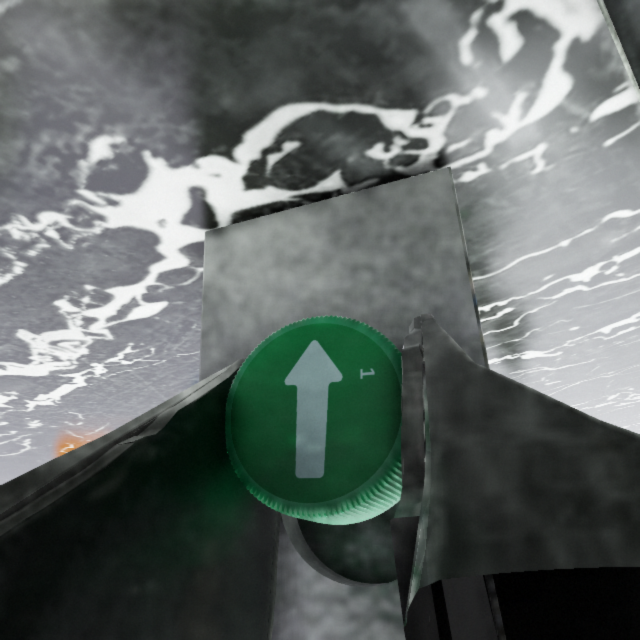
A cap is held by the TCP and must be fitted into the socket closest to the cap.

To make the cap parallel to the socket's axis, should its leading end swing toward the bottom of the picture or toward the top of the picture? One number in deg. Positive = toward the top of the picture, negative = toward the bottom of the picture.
+2
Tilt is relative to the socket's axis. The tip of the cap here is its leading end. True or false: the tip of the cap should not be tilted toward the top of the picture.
False
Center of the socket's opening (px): (358, 489)
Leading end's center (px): (339, 426)
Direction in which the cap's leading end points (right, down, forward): [0.33, 0.39, 0.86]
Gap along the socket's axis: 0.017 m
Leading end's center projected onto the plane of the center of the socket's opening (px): (367, 443)
